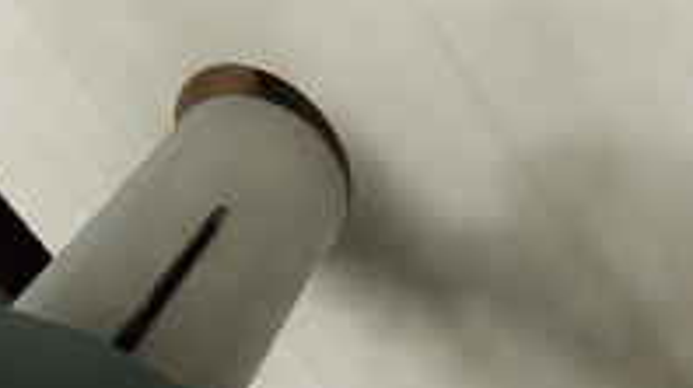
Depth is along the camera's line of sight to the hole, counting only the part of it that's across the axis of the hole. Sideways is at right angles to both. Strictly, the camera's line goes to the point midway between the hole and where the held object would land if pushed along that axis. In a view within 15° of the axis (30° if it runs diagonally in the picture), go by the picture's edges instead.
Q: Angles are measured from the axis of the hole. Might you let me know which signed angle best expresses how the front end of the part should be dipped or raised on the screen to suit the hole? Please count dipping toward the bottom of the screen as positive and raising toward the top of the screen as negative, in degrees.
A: +6.1°

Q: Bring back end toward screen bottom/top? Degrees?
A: Toward screen top, 6.1°

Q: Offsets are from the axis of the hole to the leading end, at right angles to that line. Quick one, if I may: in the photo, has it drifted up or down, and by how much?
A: Down, 1.0 mm

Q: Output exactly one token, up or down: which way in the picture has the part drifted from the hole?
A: down

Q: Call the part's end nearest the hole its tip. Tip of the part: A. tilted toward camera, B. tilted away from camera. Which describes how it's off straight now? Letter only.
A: B

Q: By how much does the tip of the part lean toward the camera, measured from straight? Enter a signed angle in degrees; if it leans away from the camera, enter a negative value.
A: -5.6°

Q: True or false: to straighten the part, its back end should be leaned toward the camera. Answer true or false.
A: false

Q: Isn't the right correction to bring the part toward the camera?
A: No

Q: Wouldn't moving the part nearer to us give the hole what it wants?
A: No
